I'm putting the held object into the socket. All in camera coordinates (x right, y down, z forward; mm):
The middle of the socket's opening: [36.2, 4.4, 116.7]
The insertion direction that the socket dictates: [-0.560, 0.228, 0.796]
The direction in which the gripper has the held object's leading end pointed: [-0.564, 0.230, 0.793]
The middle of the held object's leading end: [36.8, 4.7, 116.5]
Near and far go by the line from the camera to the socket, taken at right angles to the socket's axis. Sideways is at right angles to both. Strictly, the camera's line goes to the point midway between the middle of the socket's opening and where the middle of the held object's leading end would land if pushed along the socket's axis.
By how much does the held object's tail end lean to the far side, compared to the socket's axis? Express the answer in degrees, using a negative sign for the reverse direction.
0

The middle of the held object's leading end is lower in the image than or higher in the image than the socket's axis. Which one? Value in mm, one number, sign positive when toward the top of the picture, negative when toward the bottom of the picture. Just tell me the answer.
-0.5

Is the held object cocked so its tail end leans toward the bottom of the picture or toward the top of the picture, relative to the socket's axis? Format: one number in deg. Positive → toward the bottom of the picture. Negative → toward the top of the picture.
0
